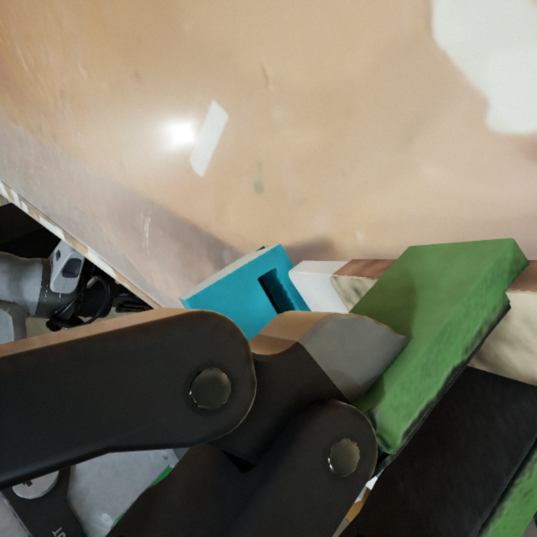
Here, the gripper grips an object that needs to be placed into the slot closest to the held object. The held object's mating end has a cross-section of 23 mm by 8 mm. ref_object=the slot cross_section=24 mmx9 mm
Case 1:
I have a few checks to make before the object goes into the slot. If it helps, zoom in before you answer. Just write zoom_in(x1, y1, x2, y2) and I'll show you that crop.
zoom_in(190, 220, 360, 390)
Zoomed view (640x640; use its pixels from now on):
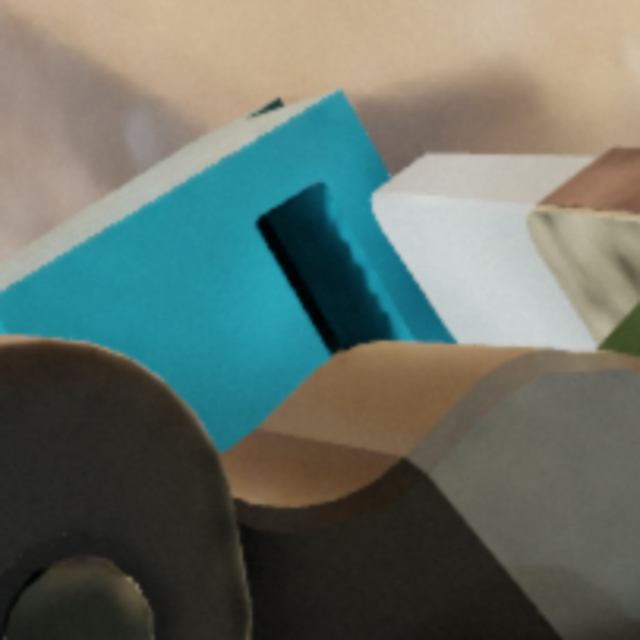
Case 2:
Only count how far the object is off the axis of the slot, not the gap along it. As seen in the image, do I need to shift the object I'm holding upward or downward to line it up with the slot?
downward
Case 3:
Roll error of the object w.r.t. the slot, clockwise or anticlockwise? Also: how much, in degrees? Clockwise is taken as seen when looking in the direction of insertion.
anticlockwise, 5°
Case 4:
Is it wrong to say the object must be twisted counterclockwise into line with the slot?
Yes
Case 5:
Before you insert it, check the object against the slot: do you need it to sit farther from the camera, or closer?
Closer
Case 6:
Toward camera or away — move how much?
9.7 mm toward the camera.
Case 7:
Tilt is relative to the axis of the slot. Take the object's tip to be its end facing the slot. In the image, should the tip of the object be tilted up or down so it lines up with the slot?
down
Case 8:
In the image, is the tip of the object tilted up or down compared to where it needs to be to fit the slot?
up
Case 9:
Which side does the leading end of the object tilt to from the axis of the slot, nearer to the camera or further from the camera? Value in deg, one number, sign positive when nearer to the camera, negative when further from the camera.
2
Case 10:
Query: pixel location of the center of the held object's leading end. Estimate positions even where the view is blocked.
(442, 258)
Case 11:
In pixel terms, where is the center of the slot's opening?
(342, 294)
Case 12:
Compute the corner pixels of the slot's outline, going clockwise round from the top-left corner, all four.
(252, 220), (322, 178), (429, 366), (362, 410)
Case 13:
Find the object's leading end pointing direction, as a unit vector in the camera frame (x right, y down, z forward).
[-0.28, -0.02, 0.96]
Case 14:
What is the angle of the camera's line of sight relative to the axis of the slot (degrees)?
17°
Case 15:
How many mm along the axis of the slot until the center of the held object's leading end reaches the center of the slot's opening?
4.3 mm
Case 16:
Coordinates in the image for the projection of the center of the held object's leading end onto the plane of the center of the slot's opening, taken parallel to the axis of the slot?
(429, 258)
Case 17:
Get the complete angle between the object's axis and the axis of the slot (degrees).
4°
